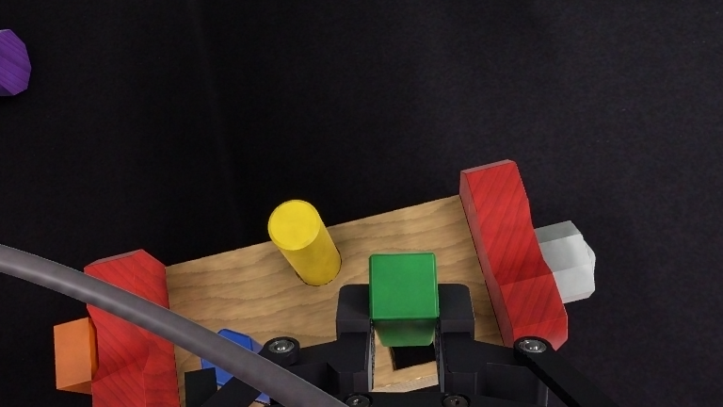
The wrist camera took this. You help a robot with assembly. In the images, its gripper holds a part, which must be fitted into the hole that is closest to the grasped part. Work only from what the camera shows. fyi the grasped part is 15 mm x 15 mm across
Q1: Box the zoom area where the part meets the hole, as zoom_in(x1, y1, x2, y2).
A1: zoom_in(300, 237, 470, 407)
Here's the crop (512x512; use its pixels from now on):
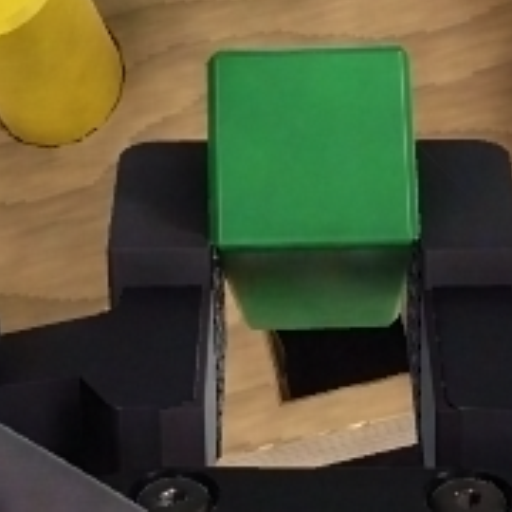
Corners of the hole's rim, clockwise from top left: (248,261), (386,228), (422,369), (281,402)
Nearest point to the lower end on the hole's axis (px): (322,271)
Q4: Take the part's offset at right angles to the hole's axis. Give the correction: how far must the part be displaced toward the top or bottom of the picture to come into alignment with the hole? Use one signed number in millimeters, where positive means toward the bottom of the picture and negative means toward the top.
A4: +2.0 mm
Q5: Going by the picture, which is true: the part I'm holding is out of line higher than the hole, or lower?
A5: higher
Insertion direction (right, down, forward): [0.11, 0.35, 0.93]
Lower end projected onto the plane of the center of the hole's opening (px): (330,296)
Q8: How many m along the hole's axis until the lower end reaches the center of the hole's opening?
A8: Hard to tell from nearly end-on: roughly 0.0220 to 0.0460 m. A look from the side would help.
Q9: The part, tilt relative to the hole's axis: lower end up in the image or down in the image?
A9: Up
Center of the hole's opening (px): (334,314)
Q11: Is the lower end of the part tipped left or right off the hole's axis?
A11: Left
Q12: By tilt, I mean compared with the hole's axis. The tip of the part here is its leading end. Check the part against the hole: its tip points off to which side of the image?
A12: Left
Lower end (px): (317,250)
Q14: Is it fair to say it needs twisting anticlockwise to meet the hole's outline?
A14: Yes
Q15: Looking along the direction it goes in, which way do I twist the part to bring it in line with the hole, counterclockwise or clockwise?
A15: Twist it 11.5° counterclockwise.
